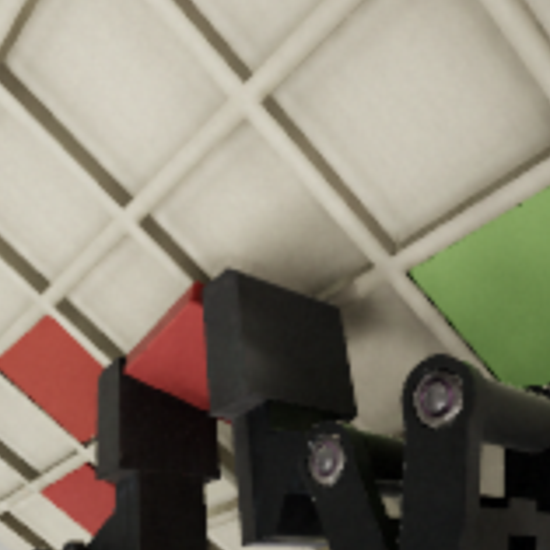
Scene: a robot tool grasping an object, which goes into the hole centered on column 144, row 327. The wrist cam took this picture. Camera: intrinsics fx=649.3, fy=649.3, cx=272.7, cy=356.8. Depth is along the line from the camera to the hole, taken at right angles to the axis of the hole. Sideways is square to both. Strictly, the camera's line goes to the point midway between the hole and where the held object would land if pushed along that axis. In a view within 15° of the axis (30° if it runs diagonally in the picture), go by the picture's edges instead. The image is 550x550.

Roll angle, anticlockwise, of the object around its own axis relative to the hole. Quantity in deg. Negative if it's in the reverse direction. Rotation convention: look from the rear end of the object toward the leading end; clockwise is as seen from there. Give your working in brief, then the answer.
Across its leading end, its midline runs from [154, 324] to [296, 386]
Matched to the hole, that would run from [160, 319] to [290, 390]
So it's rolled about 7° anticlockwise
Answer: 7
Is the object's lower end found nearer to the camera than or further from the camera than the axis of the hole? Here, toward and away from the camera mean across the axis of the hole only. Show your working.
Leading end at [229, 357], hole at [144, 327]
Gap along the axis ≈ 7.0 mm
Pushed straight in, it lands at [245, 331]
Its miss has a component of 57.0 px nearer to the camera
Scale that way ≈ 4.1 px/mm
Offset = 57.0 / 4.1 = 13.9 mm
Answer: Nearer
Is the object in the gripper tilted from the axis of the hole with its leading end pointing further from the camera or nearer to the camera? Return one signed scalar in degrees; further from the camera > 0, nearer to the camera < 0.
-6
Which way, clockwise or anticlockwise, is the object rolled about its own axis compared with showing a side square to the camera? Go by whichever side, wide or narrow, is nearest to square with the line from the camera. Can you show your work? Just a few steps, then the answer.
Across its leading end, its midline runs from [154, 324] to [296, 386]
Square to the camera, that would run from [147, 344] to [310, 369]
So it's rolled about 26° clockwise
Answer: Clockwise
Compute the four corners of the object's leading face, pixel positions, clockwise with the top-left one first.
[195, 279], [346, 352], [254, 415], [121, 361]
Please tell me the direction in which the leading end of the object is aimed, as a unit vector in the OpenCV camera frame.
[0.09, -0.82, 0.56]
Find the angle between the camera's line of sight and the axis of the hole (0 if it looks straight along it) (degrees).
48 degrees
